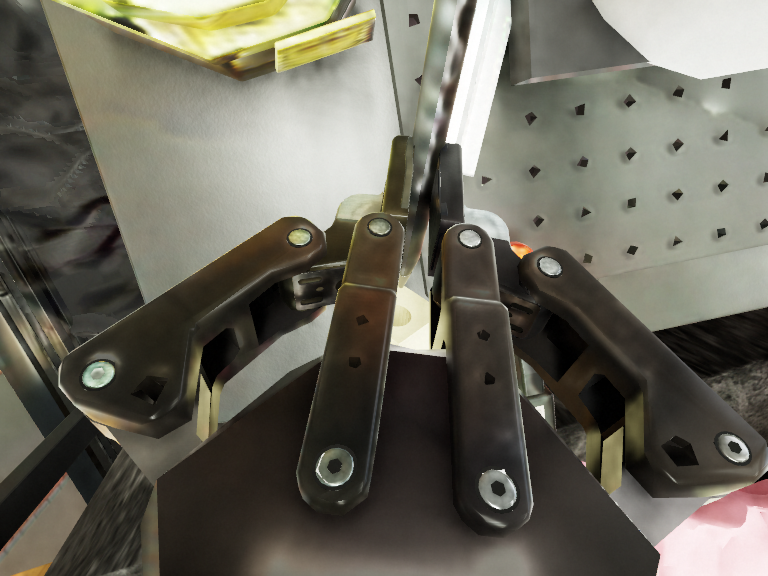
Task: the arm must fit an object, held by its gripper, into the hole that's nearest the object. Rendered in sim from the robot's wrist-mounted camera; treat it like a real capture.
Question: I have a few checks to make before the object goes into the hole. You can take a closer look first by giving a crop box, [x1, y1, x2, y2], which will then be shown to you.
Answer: [270, 170, 460, 360]
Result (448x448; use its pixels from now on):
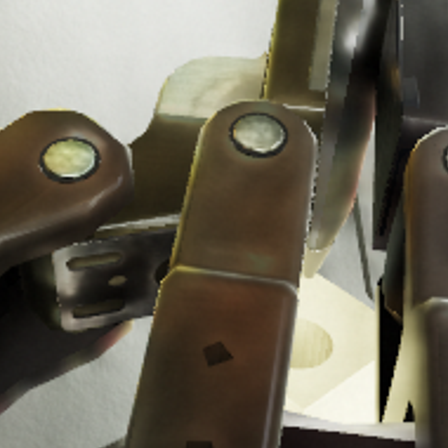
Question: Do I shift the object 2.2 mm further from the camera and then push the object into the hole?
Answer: No. That move goes the wrong way. Swing the object's back end 12° further from the camera, pivoting on its leading end. Shift the object 2.2 mm nearer to the camera. Then push it straight in.
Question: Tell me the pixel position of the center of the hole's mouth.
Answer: (295, 342)
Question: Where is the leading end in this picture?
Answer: (308, 274)
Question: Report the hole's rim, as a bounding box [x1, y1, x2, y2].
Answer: [256, 317, 333, 369]
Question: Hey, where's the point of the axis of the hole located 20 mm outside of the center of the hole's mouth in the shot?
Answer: (307, 254)
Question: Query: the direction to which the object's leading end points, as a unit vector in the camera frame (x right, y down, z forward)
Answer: [-0.10, 0.64, 0.77]
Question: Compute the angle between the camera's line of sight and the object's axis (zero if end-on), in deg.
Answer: 41°
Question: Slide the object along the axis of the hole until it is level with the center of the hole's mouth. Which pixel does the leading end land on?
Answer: (299, 335)
